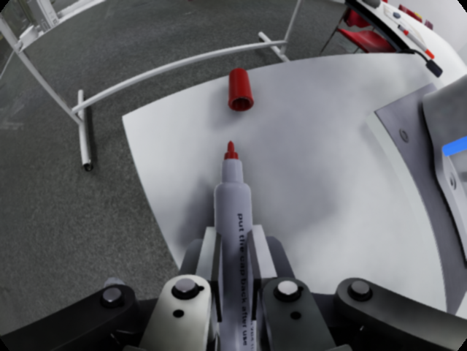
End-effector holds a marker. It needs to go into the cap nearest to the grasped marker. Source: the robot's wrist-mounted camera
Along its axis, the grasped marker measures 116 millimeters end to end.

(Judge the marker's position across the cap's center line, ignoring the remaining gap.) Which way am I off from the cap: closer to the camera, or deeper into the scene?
Closer to the camera.
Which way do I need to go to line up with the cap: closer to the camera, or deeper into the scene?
Deeper into the scene.
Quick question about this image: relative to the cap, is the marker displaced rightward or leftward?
It's displaced leftward.
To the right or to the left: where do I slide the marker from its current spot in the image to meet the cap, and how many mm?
To the right, 7.1 mm
